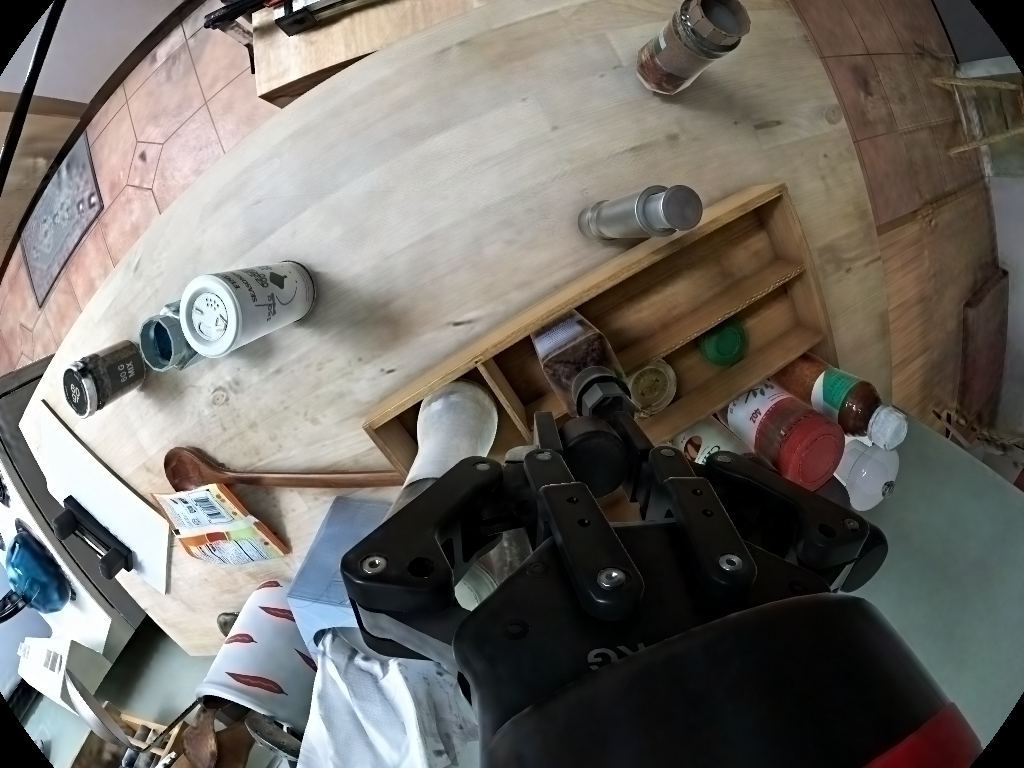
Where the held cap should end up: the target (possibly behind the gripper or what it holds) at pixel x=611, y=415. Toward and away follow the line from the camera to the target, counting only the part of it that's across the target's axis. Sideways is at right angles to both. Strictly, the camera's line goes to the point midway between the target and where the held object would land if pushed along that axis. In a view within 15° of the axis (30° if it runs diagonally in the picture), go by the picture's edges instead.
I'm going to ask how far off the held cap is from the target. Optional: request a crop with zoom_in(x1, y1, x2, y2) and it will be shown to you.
zoom_in(470, 310, 680, 520)
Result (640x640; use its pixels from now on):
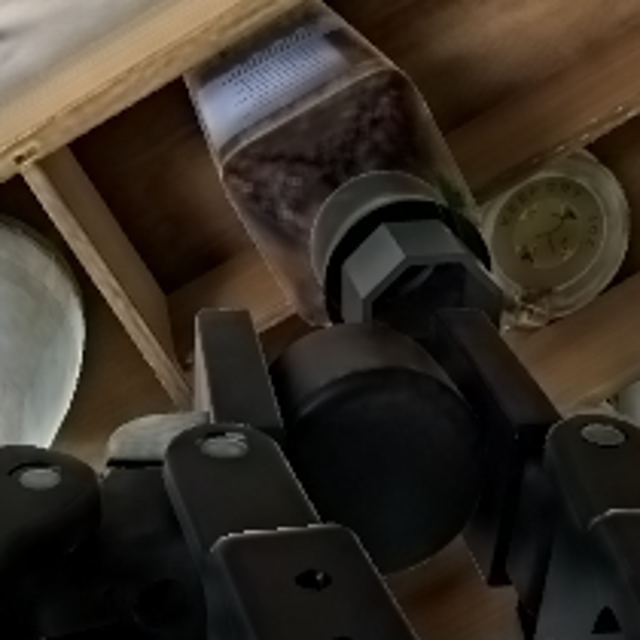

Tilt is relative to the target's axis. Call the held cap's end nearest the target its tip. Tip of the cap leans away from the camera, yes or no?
Yes

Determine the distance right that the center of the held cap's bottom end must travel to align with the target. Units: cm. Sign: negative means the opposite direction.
1.60

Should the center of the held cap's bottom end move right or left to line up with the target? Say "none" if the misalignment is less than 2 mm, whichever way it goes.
Right
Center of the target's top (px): (432, 322)
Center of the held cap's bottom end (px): (350, 420)
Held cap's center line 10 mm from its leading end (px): (365, 451)
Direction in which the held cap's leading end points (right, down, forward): [-0.03, -0.24, 0.97]
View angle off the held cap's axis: 26°
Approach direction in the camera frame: [-0.04, -0.33, 0.94]
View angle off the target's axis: 29°
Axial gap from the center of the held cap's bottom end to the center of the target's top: 1.66 cm
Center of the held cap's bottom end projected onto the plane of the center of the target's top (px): (327, 364)
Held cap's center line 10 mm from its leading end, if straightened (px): (365, 458)
